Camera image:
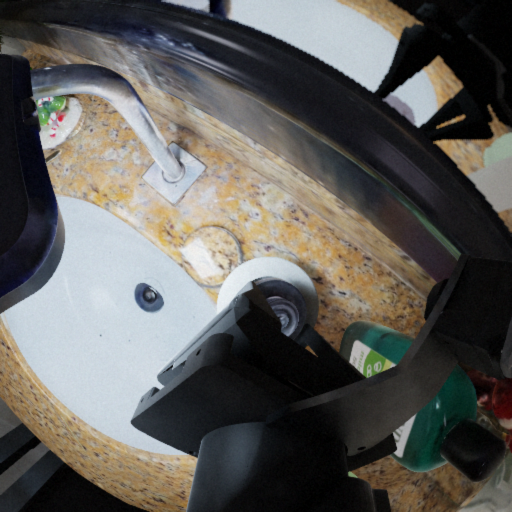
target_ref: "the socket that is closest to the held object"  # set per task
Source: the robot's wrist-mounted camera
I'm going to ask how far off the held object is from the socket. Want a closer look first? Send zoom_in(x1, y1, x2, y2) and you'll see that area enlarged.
zoom_in(200, 230, 340, 370)
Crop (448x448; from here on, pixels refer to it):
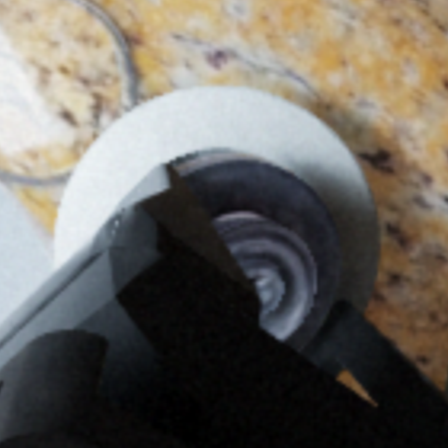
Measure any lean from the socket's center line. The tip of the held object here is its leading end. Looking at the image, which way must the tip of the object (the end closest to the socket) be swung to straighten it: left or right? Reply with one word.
right
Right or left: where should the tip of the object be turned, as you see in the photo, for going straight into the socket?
right
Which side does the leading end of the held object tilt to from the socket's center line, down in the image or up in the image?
Up
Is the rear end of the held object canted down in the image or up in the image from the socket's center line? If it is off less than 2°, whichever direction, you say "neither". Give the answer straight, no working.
Down
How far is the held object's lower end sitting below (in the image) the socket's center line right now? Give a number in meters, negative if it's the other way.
-0.0002
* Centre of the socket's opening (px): [220, 251]
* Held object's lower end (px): [227, 267]
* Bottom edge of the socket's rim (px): [219, 351]
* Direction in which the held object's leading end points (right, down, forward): [-0.26, -0.03, 0.97]
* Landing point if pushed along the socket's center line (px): [219, 250]
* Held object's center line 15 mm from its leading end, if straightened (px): [234, 280]
